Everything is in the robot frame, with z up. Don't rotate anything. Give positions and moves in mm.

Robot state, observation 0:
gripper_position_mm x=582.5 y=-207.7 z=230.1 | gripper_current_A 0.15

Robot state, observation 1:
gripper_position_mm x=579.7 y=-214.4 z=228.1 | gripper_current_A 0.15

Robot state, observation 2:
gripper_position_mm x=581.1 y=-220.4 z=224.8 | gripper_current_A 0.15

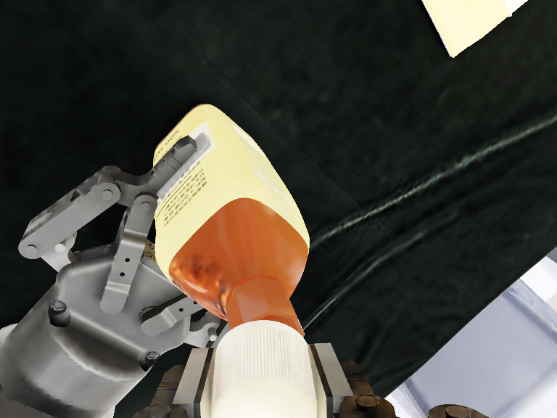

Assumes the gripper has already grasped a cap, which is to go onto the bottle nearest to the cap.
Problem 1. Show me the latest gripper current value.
0.15 A
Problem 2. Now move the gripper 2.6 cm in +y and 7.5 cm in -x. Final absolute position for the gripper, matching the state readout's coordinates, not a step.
x=506.1 y=-194.4 z=224.8
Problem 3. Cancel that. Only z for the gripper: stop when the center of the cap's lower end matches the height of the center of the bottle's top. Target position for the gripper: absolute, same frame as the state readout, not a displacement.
x=581.1 y=-220.4 z=216.3
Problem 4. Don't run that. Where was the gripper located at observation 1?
x=579.7 y=-214.4 z=228.1
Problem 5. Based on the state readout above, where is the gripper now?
x=581.1 y=-220.4 z=224.8
